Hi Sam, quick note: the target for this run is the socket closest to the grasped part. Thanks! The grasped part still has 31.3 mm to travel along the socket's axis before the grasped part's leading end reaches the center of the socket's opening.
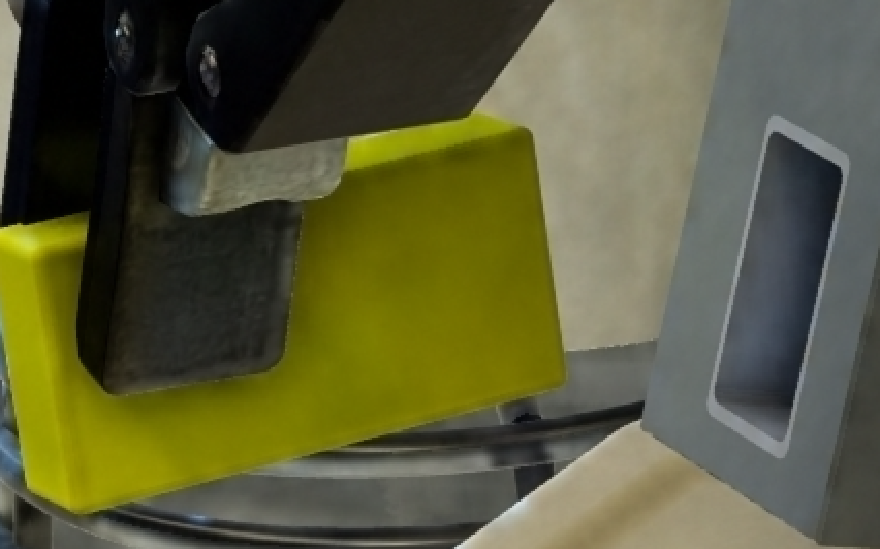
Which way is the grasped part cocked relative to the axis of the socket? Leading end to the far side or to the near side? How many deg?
Near side, 5°

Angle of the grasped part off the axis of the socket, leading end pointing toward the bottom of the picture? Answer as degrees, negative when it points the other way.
-17

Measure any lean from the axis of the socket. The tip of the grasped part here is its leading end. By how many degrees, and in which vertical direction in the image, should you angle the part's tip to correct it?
17° down

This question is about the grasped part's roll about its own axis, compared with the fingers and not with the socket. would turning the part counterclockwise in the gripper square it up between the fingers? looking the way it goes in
no

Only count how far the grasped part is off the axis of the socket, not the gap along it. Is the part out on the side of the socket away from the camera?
Yes

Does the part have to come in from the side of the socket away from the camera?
Yes

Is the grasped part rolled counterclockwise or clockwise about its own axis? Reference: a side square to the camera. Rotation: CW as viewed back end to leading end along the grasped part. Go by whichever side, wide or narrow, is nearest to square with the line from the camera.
Clockwise

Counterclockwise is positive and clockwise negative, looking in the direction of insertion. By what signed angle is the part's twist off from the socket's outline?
+8°

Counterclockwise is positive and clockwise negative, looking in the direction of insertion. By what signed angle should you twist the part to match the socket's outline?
-8°
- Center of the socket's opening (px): (777, 286)
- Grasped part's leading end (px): (525, 247)
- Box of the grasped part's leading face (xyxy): [478, 107, 573, 387]
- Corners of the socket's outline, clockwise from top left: (770, 127), (844, 169), (784, 445), (711, 399)
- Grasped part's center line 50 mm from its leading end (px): (102, 355)
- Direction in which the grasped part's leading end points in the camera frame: [0.89, -0.23, 0.40]
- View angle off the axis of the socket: 58°
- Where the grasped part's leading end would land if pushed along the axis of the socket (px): (773, 267)
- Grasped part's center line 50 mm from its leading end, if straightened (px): (109, 213)
